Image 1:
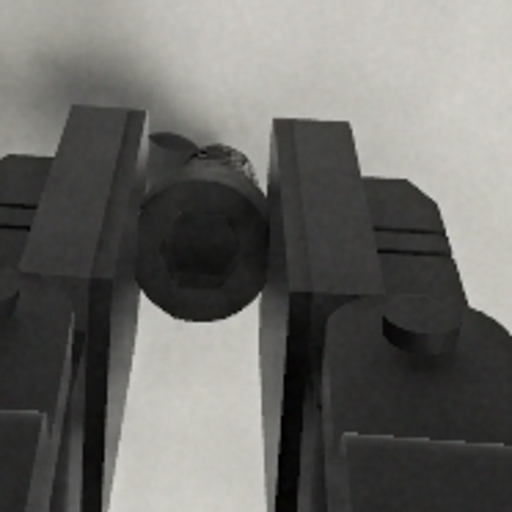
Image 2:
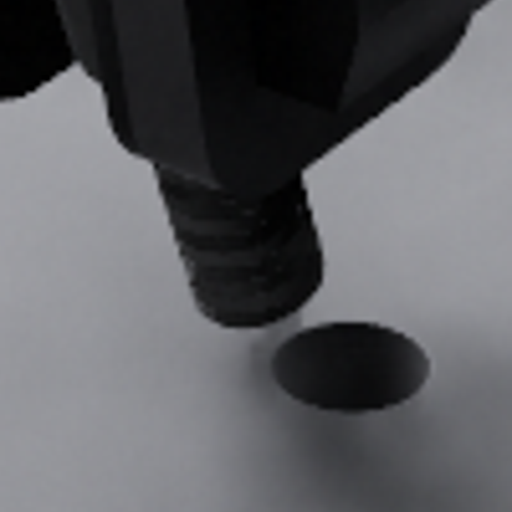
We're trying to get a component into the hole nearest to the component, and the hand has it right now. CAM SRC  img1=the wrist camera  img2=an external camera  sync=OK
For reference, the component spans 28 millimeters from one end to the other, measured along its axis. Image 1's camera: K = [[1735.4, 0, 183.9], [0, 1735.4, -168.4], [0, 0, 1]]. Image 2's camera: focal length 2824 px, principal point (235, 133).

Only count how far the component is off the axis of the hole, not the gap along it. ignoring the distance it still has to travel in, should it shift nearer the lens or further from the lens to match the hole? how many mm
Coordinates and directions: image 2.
nearer the lens, 2.6 mm
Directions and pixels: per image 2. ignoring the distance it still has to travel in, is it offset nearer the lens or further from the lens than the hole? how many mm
further from the lens, 2.6 mm
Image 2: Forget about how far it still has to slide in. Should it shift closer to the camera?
Yes
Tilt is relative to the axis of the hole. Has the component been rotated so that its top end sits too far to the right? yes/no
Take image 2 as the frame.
no
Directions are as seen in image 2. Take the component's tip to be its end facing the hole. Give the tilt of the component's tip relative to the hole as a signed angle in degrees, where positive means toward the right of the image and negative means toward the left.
+11°
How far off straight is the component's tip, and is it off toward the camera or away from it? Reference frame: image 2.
12°, away from the camera
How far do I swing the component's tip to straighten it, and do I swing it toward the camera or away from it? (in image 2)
12°, toward the camera
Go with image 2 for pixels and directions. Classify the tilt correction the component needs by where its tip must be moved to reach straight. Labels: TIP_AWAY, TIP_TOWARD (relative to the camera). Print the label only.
TIP_TOWARD
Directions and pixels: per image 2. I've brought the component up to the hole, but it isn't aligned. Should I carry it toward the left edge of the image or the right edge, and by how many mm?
The right edge, 5.3 mm
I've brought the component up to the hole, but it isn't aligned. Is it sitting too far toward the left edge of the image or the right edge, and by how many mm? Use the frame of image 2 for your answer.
The left edge, 5.3 mm
